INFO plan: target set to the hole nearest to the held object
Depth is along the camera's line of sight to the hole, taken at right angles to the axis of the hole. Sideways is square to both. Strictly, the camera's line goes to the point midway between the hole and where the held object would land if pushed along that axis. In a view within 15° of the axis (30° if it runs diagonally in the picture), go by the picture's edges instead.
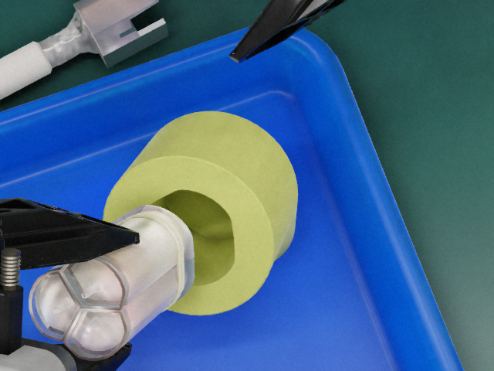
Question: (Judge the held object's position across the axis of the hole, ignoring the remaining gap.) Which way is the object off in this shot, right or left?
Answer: It's off to the left.
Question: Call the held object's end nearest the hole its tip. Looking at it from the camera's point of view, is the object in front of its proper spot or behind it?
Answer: behind
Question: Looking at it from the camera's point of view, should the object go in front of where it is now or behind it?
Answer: front
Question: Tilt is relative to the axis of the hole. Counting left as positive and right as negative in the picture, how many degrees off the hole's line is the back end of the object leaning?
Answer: 8°
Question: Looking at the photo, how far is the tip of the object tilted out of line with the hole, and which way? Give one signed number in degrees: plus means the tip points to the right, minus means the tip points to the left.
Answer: 8°
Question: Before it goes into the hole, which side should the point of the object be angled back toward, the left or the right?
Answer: It should be angled back toward the left.
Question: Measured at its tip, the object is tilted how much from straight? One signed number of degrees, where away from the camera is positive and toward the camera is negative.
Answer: +10°
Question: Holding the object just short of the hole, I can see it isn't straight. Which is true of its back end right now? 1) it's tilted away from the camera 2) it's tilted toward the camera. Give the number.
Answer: 2
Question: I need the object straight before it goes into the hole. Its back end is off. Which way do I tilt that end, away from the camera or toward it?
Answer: Away from the camera.
